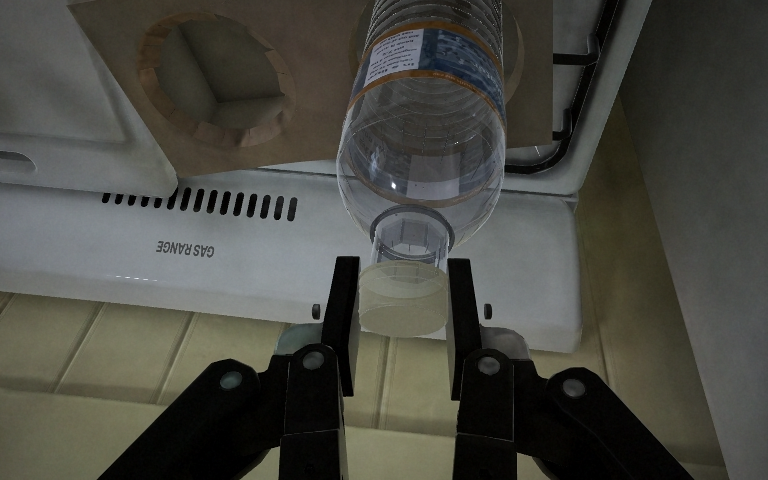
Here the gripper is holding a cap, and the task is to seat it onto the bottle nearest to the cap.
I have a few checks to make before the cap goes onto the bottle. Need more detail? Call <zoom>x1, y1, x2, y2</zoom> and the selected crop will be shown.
<zoom>370, 160, 540, 330</zoom>
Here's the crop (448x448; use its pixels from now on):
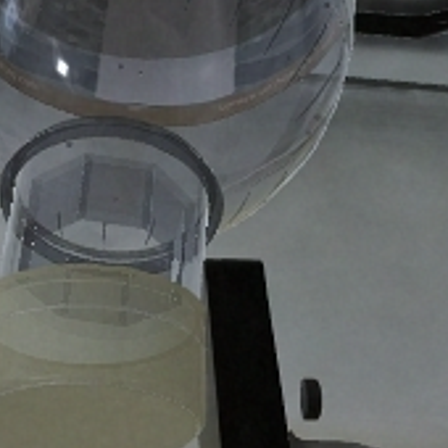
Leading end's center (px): (87, 319)
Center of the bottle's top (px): (102, 271)
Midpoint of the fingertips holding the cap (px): (87, 315)
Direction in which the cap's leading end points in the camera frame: [0.04, -0.87, 0.50]
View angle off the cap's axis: 64.3°
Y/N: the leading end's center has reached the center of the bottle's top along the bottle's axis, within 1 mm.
No
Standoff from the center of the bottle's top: 11 mm
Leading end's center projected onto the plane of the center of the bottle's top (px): (95, 248)
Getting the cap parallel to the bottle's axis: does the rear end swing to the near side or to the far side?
Near side
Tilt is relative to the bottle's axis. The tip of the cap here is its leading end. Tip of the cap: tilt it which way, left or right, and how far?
5.0° to the right
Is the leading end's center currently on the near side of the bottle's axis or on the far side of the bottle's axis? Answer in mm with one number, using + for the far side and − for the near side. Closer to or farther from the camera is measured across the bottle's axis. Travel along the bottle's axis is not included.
-4
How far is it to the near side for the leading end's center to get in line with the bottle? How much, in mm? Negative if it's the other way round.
-4
